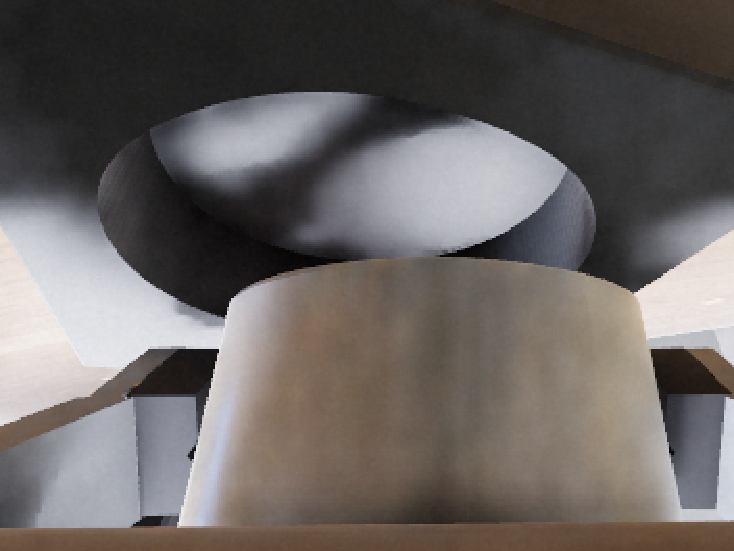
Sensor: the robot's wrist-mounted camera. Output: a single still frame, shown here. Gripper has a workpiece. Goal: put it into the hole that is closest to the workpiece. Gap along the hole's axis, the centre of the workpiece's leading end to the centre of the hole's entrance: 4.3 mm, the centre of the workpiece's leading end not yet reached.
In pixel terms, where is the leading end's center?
[437, 324]
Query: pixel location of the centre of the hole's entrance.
[363, 260]
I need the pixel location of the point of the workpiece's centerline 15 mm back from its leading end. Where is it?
[436, 422]
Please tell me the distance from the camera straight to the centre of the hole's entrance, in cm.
7.8 cm
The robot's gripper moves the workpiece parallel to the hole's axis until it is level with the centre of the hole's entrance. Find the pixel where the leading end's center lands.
[436, 300]
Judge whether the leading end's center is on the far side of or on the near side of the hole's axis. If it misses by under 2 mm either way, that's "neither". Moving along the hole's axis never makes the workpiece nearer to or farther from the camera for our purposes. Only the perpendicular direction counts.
far side
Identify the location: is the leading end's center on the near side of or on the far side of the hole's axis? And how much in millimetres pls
15 mm to the far side
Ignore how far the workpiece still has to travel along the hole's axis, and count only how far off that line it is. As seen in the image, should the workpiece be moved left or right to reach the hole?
Left
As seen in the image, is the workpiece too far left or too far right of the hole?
Too far right
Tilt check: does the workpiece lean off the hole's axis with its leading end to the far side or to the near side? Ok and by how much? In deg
7 deg to the near side
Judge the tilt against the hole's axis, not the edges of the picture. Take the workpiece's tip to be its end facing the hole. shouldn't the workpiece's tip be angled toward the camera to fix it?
no
